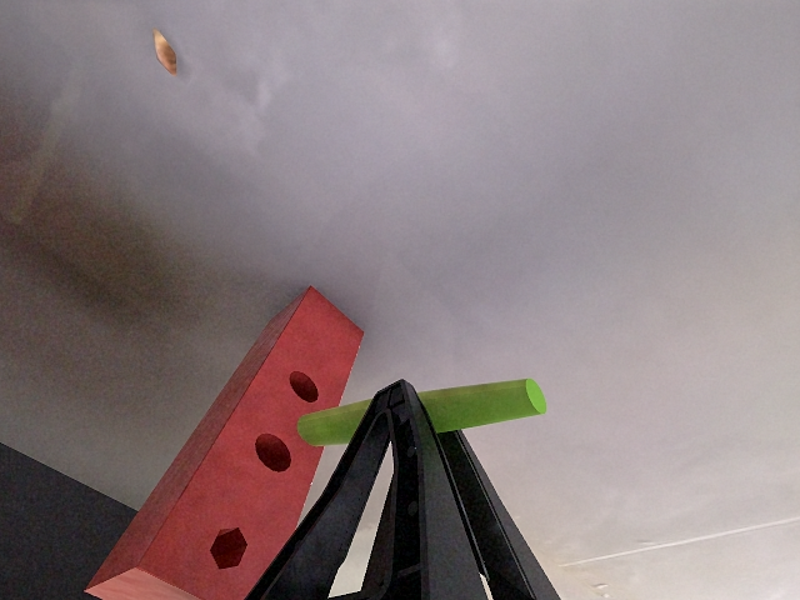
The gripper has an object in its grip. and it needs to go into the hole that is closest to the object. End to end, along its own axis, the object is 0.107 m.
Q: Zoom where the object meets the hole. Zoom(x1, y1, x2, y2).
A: zoom(220, 350, 380, 510)
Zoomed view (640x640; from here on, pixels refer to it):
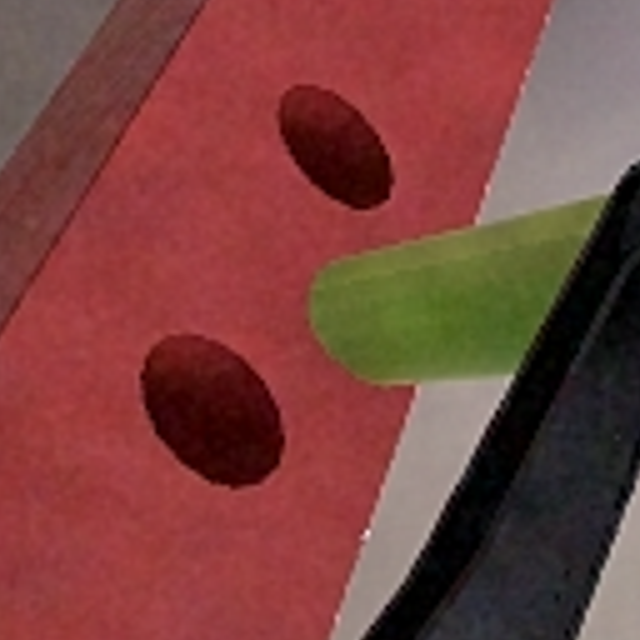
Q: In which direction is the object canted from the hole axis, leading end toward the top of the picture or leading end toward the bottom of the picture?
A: Up
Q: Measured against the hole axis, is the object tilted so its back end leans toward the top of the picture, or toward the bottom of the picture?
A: Down
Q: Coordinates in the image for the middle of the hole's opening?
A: (214, 409)
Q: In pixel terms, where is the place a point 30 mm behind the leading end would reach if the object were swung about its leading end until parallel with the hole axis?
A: (533, 219)
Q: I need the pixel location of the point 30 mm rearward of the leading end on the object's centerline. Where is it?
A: (522, 298)
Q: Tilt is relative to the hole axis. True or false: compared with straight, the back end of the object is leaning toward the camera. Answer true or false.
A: true
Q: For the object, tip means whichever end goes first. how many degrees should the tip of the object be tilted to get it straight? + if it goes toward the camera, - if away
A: +10°
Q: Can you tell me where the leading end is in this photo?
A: (350, 324)
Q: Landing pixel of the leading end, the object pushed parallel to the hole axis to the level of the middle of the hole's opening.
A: (212, 403)
